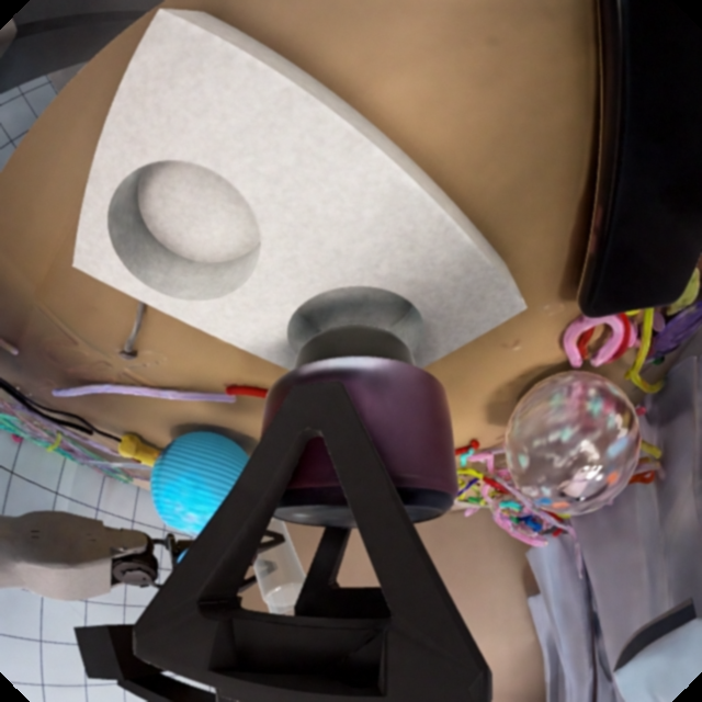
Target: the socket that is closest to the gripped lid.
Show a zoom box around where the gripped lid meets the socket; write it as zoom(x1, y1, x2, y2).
zoom(230, 260, 450, 480)
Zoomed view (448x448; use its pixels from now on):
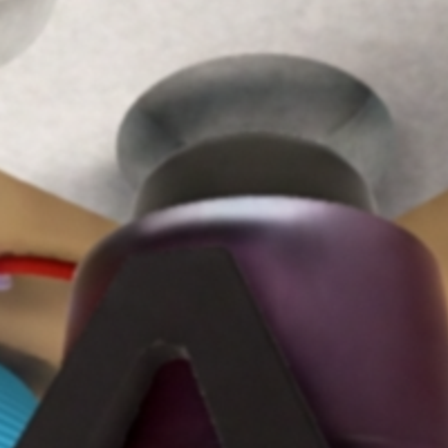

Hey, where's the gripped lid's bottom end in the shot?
(253,200)

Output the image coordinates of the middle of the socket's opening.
(255,157)

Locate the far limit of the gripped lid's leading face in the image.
(254,257)

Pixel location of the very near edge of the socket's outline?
(253,52)

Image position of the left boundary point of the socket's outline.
(116,161)

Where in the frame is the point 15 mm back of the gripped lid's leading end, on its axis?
(253,264)

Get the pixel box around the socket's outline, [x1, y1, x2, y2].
[115, 53, 395, 232]

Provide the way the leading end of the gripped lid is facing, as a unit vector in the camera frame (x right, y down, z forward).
[0.00, -0.80, 0.59]

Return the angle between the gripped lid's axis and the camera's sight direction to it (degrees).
55 degrees

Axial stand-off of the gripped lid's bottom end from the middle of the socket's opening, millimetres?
3.1 mm

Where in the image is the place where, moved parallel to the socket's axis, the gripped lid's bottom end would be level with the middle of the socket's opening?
(252,188)

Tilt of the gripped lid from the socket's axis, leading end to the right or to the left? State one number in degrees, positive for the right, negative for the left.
1

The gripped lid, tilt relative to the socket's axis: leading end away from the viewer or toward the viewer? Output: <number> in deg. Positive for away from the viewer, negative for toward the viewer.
0

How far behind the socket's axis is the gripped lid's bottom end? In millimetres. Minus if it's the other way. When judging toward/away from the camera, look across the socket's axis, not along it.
10.2

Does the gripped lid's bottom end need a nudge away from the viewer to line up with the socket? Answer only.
no
